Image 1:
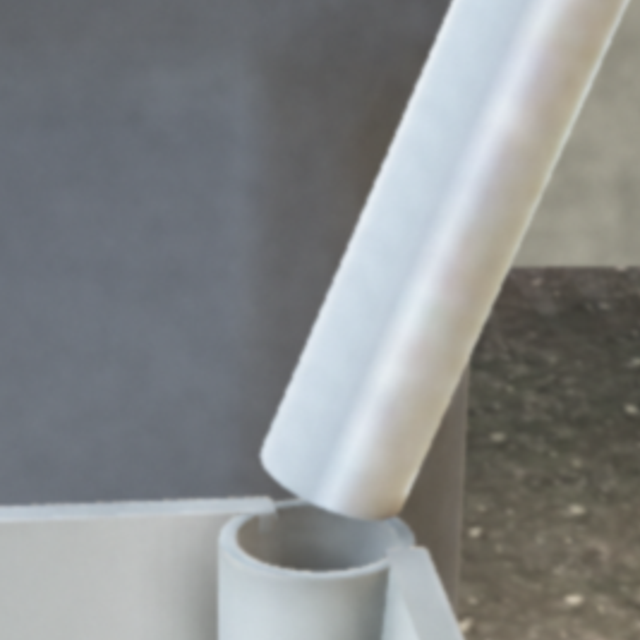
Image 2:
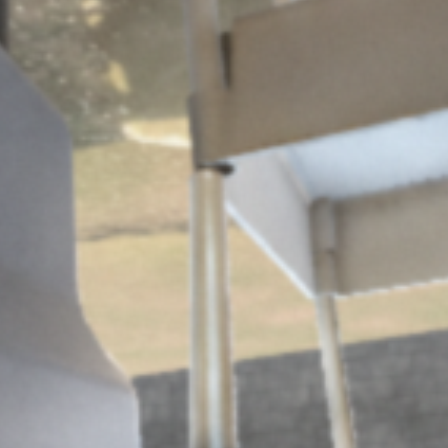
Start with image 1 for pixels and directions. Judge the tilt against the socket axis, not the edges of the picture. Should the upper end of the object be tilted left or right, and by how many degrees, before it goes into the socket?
Left, 20 degrees
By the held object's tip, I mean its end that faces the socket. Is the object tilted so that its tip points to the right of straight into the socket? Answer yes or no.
no
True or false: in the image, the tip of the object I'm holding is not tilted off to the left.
False
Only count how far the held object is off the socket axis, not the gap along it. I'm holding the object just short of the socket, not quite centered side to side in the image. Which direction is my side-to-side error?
Rightward.
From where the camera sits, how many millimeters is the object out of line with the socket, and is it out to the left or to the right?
1.1 mm, to the right
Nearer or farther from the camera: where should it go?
nearer
